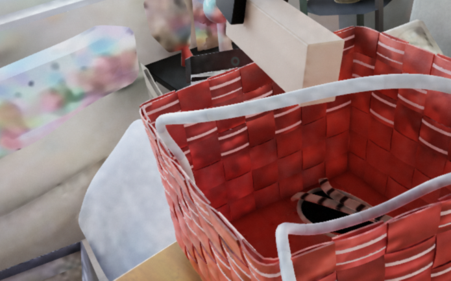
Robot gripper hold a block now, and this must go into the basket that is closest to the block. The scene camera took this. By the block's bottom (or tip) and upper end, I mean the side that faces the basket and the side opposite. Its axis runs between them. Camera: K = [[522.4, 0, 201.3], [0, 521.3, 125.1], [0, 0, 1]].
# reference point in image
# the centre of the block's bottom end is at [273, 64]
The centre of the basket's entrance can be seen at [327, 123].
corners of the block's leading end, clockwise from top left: [225, 35], [253, 31], [335, 101], [300, 107]
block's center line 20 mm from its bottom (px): [277, 19]
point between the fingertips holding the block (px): [248, 11]
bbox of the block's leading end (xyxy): [225, 31, 335, 107]
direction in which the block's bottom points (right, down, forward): [-0.01, 0.85, 0.52]
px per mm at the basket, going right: 2.6
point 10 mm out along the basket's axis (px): [326, 102]
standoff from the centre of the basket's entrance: 0.019 m
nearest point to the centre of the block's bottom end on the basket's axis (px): [324, 82]
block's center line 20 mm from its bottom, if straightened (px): [268, 19]
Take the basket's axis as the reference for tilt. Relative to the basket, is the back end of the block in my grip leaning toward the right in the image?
Yes
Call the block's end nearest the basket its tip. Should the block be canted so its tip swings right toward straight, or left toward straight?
Right
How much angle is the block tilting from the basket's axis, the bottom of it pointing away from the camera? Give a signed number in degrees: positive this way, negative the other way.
1
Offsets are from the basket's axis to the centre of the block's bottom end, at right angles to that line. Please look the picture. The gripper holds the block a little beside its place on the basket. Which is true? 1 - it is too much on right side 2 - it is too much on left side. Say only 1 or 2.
2
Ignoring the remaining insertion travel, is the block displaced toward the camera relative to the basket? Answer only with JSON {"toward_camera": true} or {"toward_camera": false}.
{"toward_camera": false}
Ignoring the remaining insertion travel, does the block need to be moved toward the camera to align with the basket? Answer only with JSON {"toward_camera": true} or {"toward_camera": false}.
{"toward_camera": true}
